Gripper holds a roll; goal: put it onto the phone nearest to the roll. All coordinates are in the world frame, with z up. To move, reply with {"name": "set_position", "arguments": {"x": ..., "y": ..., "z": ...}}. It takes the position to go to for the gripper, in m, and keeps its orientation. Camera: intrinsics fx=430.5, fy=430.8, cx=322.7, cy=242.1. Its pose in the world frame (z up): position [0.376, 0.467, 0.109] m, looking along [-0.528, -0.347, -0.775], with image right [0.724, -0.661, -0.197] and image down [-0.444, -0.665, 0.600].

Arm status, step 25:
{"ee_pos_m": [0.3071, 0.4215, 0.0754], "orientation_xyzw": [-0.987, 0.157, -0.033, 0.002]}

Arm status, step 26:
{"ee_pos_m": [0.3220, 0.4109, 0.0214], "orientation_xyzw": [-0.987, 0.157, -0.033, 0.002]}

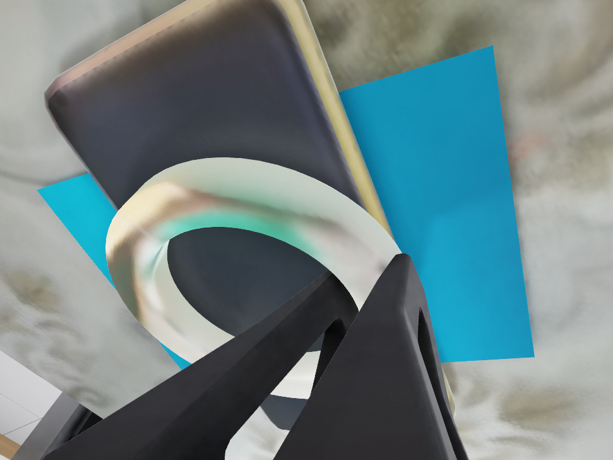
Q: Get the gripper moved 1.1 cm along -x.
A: {"name": "set_position", "arguments": {"x": 0.3110, "y": 0.4109, "z": 0.0214}}

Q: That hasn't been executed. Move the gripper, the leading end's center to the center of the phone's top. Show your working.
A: Now at [0.3220, 0.4109, 0.0214]
Move by [-0.0029, -0.0060, -0.0061]
x: 0.3220 - 0.0029 = 0.3191
y: 0.4109 - 0.0060 = 0.4049
z: 0.0214 - 0.0061 = 0.0153
So: {"name": "set_position", "arguments": {"x": 0.3191, "y": 0.4049, "z": 0.0153}}

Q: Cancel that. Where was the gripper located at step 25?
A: [0.3071, 0.4215, 0.0754]
